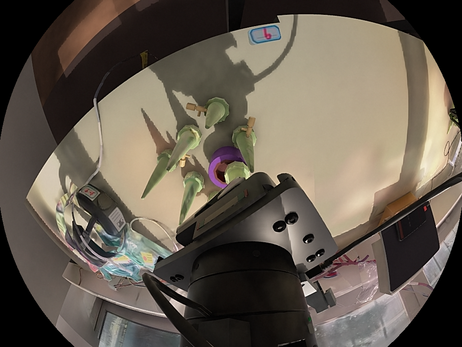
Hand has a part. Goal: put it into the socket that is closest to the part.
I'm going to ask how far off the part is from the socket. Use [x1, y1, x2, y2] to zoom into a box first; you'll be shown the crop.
[180, 100, 280, 200]
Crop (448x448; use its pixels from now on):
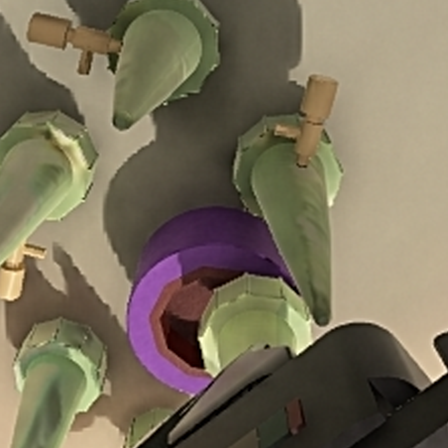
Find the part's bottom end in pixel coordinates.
(255, 324)
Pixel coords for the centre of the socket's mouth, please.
(215, 325)
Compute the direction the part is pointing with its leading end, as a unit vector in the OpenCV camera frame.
[0.01, -0.39, 0.92]
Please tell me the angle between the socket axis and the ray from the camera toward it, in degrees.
31 degrees
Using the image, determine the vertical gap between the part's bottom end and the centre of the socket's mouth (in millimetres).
4.6 mm
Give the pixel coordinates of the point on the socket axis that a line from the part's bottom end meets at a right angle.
(215, 333)
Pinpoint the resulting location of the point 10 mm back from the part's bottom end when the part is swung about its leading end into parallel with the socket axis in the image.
(256, 343)
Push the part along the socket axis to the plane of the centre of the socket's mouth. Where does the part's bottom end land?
(254, 316)
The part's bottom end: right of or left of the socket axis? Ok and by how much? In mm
Right, 11.7 mm
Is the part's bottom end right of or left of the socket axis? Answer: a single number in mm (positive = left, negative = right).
-11.7
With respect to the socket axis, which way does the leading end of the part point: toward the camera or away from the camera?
Away
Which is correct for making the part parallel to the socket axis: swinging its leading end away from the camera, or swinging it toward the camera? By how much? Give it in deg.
Toward, 8 degrees
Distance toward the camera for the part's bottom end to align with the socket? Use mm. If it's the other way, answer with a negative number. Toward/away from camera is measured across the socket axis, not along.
-2.7
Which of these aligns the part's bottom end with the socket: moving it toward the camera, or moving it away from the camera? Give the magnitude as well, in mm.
Away, 2.7 mm
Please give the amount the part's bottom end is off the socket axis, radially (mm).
12.0 mm
